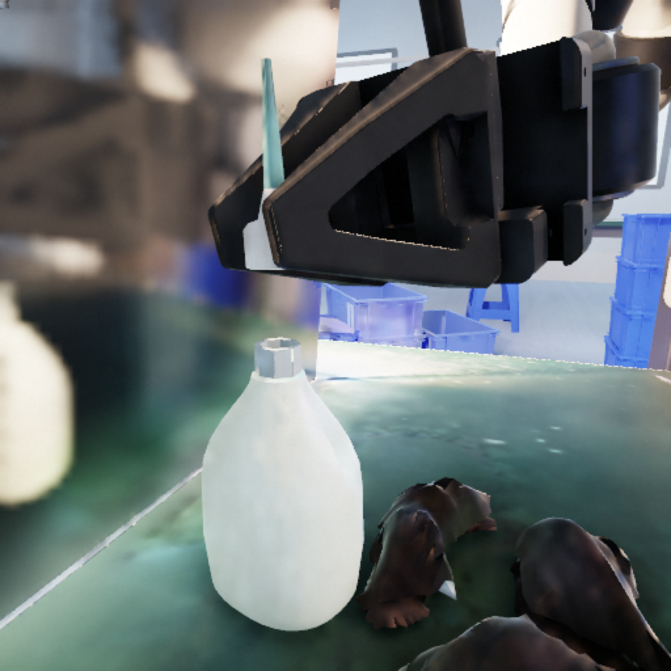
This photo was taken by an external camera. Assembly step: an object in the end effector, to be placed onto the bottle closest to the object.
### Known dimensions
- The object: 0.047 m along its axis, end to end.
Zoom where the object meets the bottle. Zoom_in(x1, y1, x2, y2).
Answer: zoom_in(50, 40, 460, 450)
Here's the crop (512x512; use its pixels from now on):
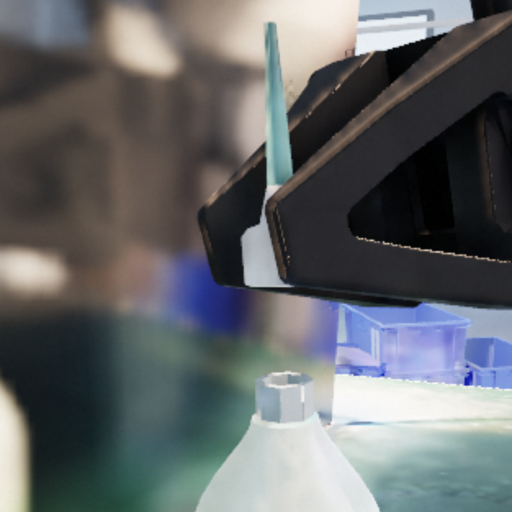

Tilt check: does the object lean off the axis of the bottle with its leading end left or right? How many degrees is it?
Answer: Right, 2 degrees

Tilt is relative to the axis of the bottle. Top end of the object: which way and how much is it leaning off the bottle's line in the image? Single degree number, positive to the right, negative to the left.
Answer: -2°

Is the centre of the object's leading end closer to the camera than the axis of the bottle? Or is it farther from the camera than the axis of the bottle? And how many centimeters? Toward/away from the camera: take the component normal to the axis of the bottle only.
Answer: Closer, 0.46 cm

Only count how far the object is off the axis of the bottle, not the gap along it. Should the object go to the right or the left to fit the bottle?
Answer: It should go to the left.

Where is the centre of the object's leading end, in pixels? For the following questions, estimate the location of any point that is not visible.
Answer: (287, 283)

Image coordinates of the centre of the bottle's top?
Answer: (284, 379)

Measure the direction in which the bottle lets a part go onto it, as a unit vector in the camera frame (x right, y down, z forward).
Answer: [0.00, 0.97, 0.25]

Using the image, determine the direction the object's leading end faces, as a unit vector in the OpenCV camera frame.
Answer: [0.04, 0.98, 0.21]

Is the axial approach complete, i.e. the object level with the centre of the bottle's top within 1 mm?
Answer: No

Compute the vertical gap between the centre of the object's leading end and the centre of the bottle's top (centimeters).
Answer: 2.07 cm

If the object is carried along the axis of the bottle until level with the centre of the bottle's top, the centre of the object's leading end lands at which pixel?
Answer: (289, 385)
